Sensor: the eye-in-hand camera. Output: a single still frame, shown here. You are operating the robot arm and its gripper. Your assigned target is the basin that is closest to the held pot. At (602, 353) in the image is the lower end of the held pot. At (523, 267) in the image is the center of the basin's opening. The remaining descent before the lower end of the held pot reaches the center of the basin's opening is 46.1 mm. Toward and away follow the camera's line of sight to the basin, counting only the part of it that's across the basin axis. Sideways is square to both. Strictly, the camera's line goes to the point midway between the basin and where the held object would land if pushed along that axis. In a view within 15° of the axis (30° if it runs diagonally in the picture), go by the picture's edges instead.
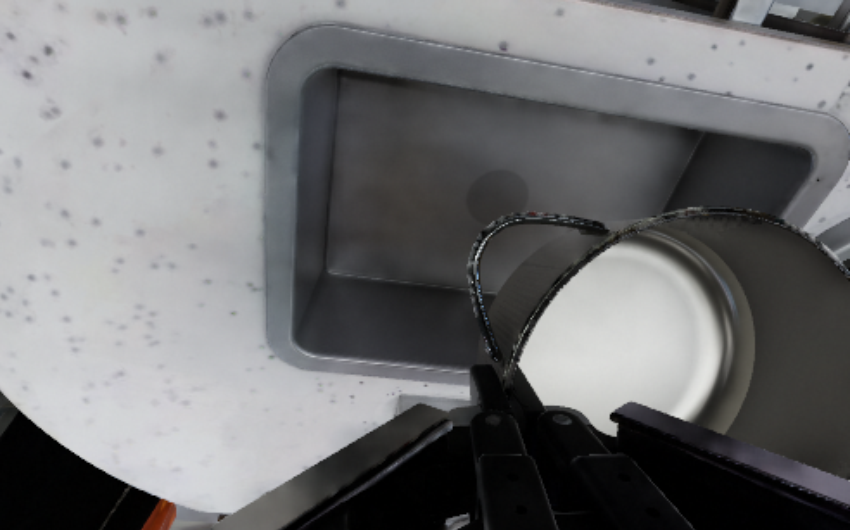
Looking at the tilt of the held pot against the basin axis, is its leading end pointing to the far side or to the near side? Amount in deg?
Far side, 24°

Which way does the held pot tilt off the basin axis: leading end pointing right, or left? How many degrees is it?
Left, 17°

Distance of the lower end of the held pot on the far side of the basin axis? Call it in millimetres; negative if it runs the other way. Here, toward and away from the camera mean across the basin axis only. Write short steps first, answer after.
Leading end at (602, 353), basin at (523, 267)
Gap along the axis ≈ 46.1 mm
Pushed straight in, it lands at (572, 289)
Its miss has a component of 37.9 px to the far side
Scale that way ≈ 1.5 px/mm
Offset = 37.9 / 1.5 = 25.3 mm
Final answer: 25.3

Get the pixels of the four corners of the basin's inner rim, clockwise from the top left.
(302, 61), (828, 151), (656, 392), (291, 355)

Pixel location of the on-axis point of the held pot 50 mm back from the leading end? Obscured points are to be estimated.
(674, 396)

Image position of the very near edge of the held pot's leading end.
(545, 254)

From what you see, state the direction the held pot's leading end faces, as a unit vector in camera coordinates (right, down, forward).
[-0.10, -0.14, 0.99]

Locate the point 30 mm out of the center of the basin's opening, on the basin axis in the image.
(537, 306)

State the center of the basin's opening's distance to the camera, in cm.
25.0 cm

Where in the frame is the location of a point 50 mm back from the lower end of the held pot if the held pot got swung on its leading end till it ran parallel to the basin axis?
(650, 453)

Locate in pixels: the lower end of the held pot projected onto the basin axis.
(546, 330)
